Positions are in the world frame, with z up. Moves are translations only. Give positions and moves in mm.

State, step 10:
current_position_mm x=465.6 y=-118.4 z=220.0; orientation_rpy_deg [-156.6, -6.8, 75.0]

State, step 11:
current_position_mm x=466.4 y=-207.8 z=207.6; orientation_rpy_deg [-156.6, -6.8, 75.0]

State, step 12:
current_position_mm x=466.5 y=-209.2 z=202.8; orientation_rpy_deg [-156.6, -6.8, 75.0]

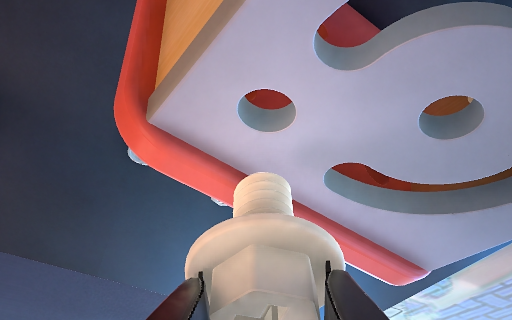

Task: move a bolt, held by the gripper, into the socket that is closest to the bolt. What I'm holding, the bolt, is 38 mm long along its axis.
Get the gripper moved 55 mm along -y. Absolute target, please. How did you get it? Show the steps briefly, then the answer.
Now at x=466.5 y=-209.2 z=202.8
Move by x=0.0 y=-55.0 z=0.0
x: 466.5 + 0.0 = 466.5
y: -209.2 - 55.0 = -264.2
z: 202.8 + 0.0 = 202.8
Final answer: x=466.5 y=-264.2 z=202.8
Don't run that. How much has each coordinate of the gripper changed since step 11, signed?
x=0.1 y=-1.4 z=-4.8
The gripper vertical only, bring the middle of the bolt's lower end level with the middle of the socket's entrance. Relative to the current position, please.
x=0.0 y=0.0 z=-18.7
